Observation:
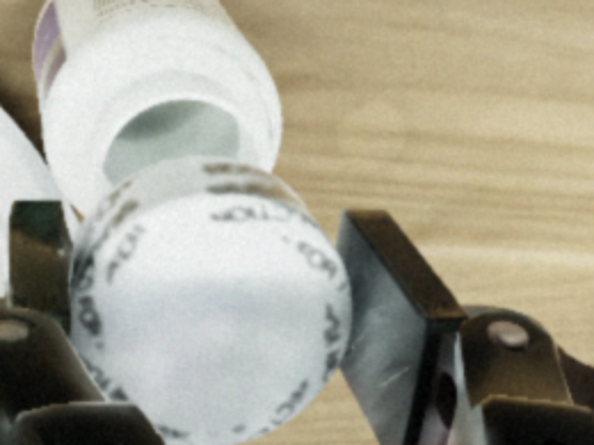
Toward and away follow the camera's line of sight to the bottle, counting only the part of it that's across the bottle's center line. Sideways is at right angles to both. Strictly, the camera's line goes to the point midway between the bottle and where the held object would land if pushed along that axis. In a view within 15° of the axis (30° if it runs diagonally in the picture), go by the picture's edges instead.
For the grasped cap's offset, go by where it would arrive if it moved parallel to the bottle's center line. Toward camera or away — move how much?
1.7 mm away from the camera.
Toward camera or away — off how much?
1.7 mm toward the camera.
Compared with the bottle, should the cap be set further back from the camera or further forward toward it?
Further back
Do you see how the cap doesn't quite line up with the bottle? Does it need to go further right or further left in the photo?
It needs to go further right.
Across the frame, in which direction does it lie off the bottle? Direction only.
left
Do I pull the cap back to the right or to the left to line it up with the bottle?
right
